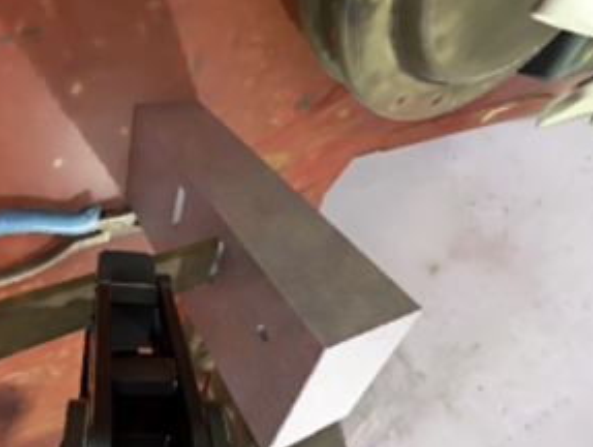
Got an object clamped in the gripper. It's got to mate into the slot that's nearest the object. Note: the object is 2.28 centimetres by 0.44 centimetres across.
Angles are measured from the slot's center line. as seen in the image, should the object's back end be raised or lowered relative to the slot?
it should be raised.
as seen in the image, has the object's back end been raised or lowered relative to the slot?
it's been lowered.
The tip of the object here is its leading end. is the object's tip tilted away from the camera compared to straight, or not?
yes
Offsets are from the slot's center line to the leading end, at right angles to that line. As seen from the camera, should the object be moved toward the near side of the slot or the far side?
far
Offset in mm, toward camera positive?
3.5 mm
